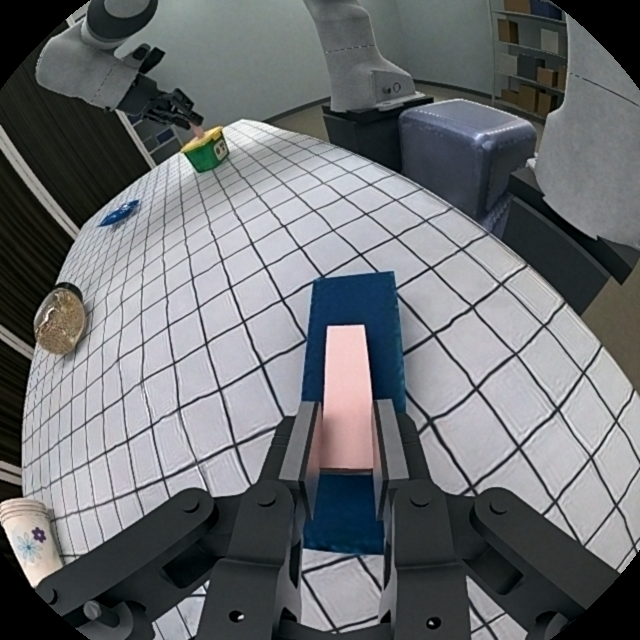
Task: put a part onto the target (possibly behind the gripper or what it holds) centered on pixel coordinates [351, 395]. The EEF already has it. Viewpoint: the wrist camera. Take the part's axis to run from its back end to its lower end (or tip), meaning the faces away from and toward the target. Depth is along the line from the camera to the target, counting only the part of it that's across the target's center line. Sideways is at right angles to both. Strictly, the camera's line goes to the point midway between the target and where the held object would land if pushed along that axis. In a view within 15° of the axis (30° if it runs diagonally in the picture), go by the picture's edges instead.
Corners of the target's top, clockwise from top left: x=312, y=277, x=394, y=269, x=403, y=556, x=285, y=547
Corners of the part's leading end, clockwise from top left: x=328, y=332, x=365, y=330, x=372, y=474, x=319, y=475
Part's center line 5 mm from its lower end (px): x=346, y=386
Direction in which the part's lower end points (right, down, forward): [0.12, 0.72, 0.68]
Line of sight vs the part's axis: 31 degrees
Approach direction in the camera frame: [0.24, 0.53, 0.82]
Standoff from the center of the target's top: 16.6 mm
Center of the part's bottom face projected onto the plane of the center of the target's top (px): x=352, y=402
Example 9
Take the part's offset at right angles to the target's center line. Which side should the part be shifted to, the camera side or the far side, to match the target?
The far side, 3.5 mm.
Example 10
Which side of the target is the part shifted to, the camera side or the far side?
The camera side, 3.5 mm.
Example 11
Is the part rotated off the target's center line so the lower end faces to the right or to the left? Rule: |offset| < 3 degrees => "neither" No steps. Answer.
Left
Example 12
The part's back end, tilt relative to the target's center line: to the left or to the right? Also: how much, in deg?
Right, 12 degrees
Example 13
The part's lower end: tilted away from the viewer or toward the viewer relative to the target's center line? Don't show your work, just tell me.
Toward
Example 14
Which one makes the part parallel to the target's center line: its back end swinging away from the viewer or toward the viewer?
Toward
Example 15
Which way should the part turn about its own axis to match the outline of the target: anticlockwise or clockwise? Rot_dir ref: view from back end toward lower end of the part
Clockwise
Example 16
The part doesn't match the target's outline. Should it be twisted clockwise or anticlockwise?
clockwise
